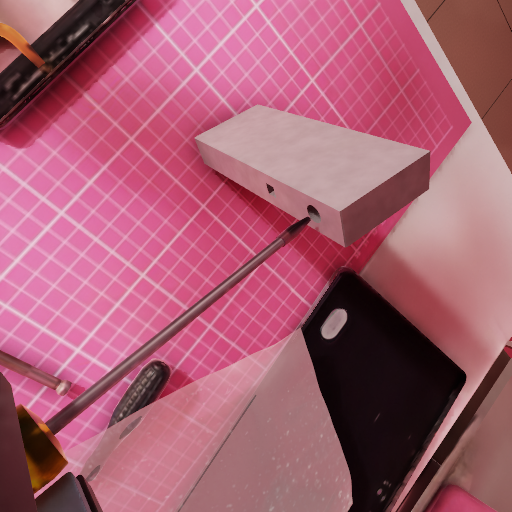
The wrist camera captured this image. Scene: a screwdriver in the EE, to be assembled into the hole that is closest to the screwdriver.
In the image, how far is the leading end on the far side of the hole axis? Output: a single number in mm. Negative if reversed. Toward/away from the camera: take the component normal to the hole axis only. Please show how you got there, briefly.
Leading end at (308, 219), hole at (313, 214)
Gap along the axis ≈ 2.8 mm
Pushed straight in, it lands at (314, 215)
Its miss has a component of 0.2 px to the far side
Scale that way ≈ 1.28 px/mm
Offset = 0.2 / 1.28 = 0.2 mm
Final answer: 0.2

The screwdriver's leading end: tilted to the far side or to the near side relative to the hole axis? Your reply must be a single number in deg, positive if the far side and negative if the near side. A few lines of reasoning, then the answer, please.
If it were straight, the screwdriver would be seen about 65° from end-on
It's seen about 45° from end-on
Its rear end leans 65 - 45 = 20° to the near side, so its leading end points to the far side
Final answer: 20

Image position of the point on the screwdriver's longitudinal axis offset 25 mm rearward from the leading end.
(264, 255)

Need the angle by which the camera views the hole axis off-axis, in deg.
63

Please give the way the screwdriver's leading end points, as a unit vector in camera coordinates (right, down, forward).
[0.63, -0.51, 0.58]

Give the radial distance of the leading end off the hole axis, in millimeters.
0.4
